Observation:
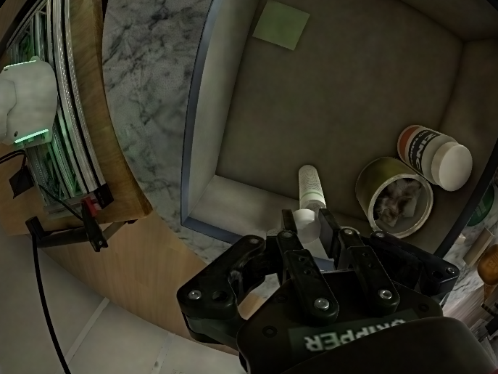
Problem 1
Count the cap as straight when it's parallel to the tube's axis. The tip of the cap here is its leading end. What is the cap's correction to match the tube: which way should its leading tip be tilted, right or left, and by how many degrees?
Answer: Right, 6 degrees
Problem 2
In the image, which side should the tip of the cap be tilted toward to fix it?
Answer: Right
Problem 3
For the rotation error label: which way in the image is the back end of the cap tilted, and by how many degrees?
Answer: Right, 6°
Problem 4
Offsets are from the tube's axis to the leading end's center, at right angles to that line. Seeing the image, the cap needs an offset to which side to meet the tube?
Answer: The right
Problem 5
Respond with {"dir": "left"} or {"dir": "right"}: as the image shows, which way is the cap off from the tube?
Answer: {"dir": "left"}
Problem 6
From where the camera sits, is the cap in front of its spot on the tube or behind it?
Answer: in front
